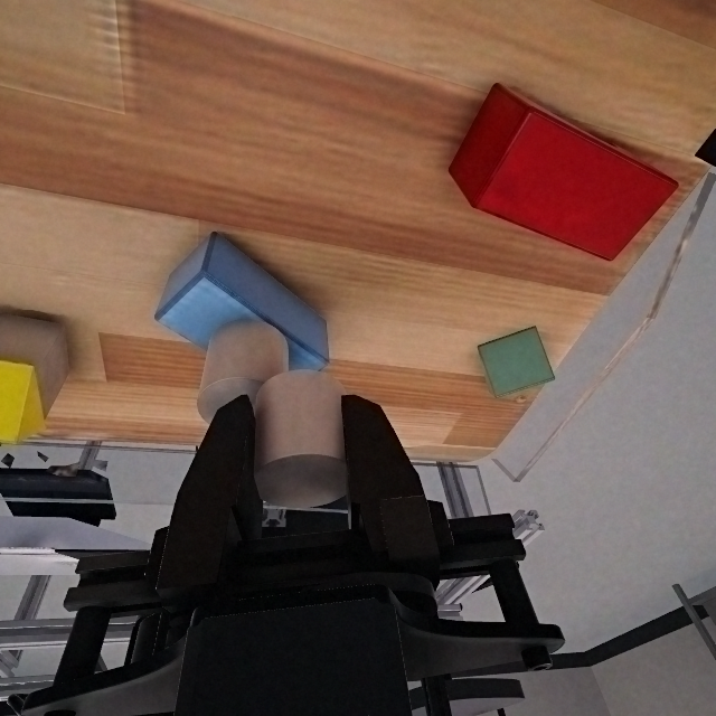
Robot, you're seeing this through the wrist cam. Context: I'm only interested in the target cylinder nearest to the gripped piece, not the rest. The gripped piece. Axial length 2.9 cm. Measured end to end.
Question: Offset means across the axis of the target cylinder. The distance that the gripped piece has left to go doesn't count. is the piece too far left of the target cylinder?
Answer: no

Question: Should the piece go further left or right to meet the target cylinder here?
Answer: left

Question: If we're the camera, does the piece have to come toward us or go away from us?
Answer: away from us
